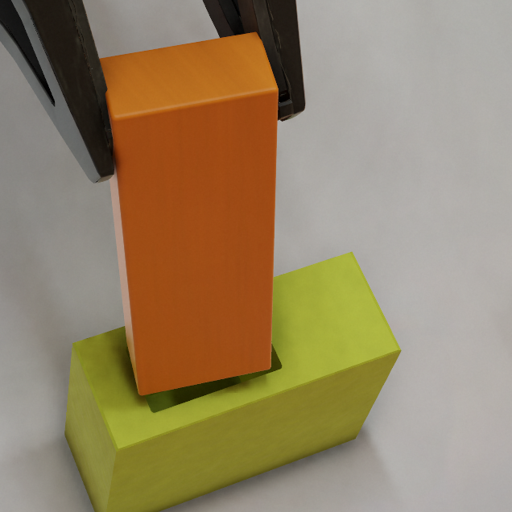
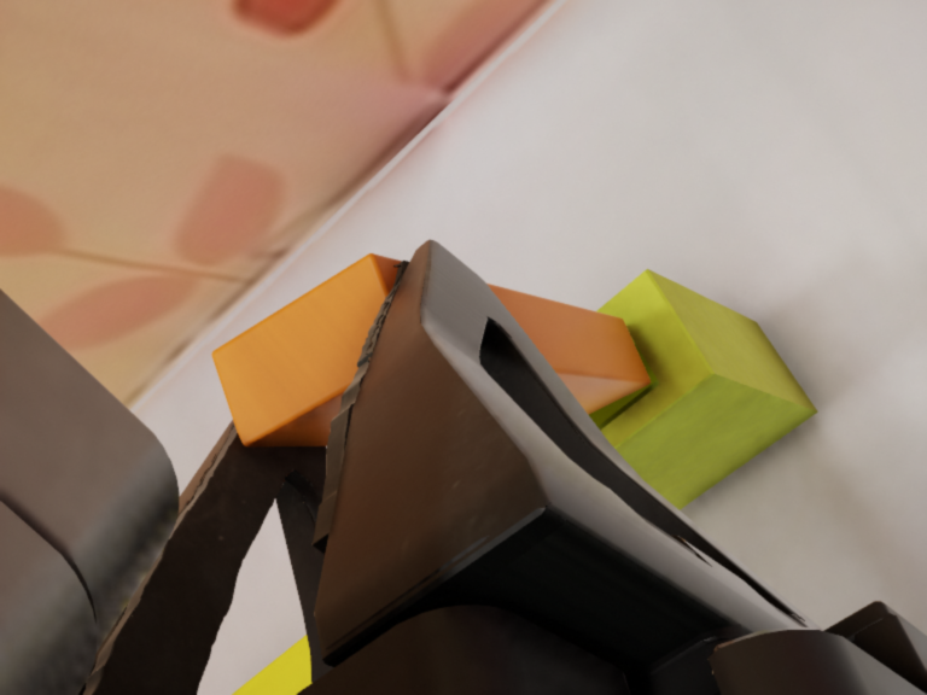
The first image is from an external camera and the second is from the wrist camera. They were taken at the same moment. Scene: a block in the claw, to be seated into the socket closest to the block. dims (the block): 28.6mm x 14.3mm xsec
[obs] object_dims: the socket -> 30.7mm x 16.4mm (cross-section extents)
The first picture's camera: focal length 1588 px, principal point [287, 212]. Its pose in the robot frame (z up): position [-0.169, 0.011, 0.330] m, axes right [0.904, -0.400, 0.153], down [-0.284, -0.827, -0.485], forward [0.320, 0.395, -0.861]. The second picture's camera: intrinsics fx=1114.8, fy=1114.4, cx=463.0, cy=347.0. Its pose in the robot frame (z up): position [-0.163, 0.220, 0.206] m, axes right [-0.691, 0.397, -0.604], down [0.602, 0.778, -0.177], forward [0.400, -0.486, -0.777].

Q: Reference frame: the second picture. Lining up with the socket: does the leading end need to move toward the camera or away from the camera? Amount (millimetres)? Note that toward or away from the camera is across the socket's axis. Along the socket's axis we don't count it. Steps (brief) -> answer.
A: The second picture: leading end at [575, 381], socket at [582, 396]
The first picture: leading end at [198, 355], socket at [204, 357]
Let g be the gap along the axis, d the offset away from the second picture's camera, and s the offset downward in the second picture
s ≈ -2.4 mm
In the second picture it looks 2.1 mm out along the axis: 0.54 g + 0.84 d + 0.01 s = 2.1
In the first picture it looks -1.2 mm across the axis (right is positive): 0.97 d + 0.24 s = -1.2
Solving: g = 4.9 mm, d = -0.6 mm
Final answer: 0.6 mm away
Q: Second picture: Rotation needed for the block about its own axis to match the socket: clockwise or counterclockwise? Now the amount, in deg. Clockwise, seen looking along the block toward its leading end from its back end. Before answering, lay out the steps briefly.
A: Across its leading end, its midline runs from [561, 349] to [589, 414]
Matched to the socket, that would run from [556, 352] to [594, 411]
So it's rolled about 10° clockwise
Final answer: 10° counterclockwise
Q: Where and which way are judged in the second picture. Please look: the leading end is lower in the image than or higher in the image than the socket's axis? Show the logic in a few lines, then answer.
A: Leading end at [575, 381], socket at [582, 396]
Gap along the axis ≈ 5.0 mm
Pushed straight in, it lands at [588, 385]
Its miss has a component of 12.1 px up in the image
Scale that way ≈ 4.97 px/mm
Offset = 12.1 / 4.97 = 2.4 mm
Final answer: Higher
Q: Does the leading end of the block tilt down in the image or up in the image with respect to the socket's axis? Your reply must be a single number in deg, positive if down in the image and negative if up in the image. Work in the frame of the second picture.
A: -4
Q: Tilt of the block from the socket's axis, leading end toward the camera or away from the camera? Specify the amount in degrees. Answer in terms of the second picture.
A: 10° away
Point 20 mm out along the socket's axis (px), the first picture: [214, 318]
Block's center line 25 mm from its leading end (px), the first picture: [195, 288]
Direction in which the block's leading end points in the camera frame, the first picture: [-0.02, 0.61, 0.79]
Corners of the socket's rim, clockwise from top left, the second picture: [511, 407], [620, 318], [660, 383], [545, 472]
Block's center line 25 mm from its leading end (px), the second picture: [520, 375]
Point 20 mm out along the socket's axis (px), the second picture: [526, 381]
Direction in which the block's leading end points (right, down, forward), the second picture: [0.48, 0.07, 0.88]
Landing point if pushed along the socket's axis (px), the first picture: [196, 365]
